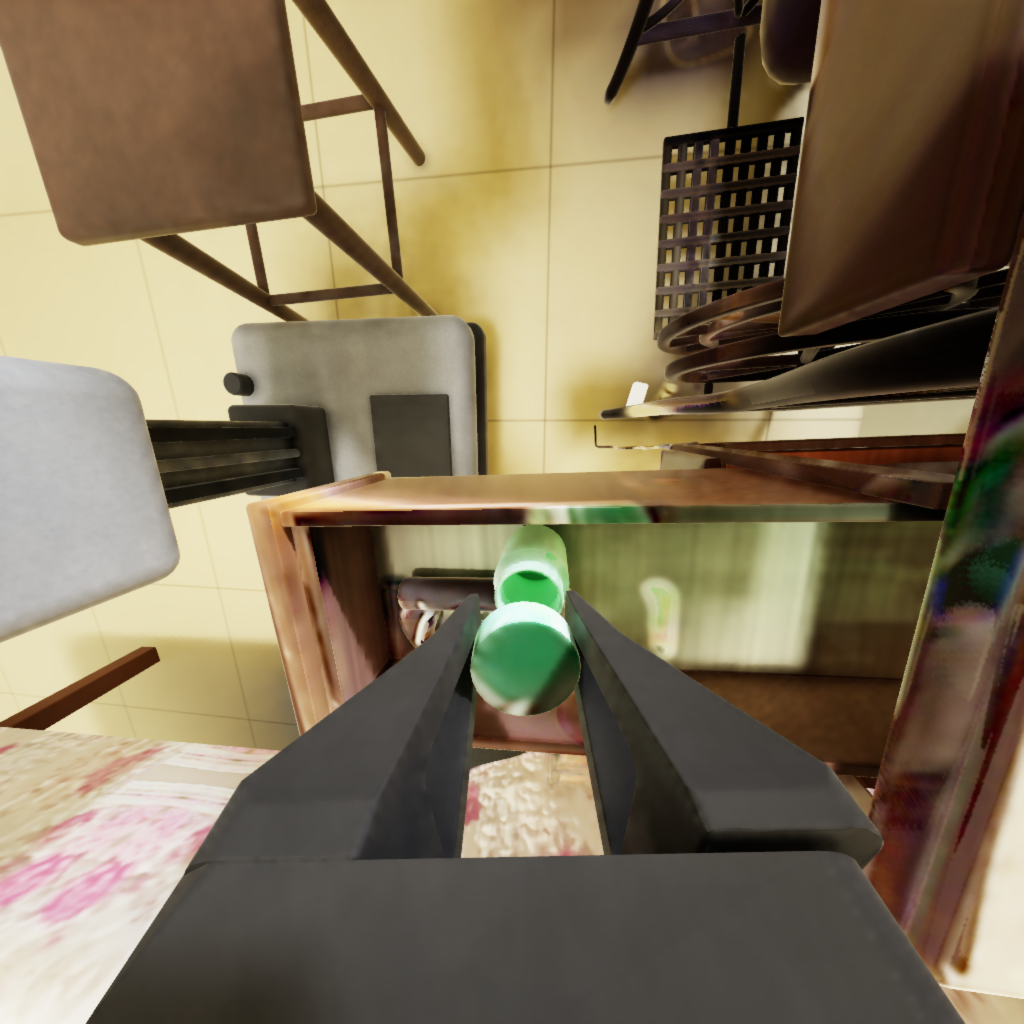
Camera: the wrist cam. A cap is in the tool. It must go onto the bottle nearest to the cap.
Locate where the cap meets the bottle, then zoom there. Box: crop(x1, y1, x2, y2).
crop(440, 520, 660, 740)
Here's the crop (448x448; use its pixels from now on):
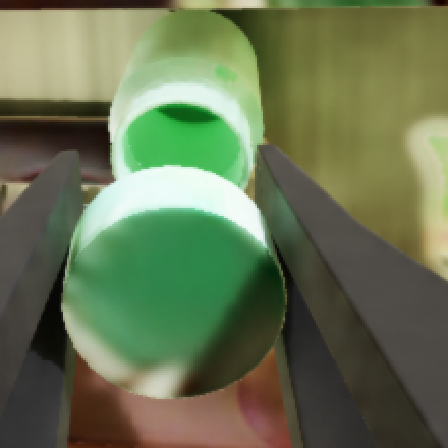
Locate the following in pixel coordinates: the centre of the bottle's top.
(180, 162)
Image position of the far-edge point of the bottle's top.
(171, 225)
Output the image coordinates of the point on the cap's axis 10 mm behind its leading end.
(174, 302)
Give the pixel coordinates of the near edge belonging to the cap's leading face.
(183, 164)
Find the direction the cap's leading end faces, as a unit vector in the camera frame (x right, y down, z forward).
[0.00, -0.23, 0.97]
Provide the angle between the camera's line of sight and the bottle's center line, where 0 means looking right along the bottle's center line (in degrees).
29
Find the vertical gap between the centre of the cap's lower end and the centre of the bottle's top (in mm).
21.4
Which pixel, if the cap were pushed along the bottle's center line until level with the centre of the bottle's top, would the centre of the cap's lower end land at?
(181, 179)
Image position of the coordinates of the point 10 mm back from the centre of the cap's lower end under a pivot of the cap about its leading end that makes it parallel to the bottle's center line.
(165, 303)
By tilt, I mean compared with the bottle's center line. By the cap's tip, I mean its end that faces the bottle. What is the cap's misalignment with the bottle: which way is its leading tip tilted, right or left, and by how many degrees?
Left, 7 degrees
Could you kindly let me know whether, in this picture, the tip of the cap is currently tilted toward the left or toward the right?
The tip is tilted toward the left.
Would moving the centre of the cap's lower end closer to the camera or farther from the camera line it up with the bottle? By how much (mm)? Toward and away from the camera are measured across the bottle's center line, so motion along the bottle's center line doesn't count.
3.2 mm closer
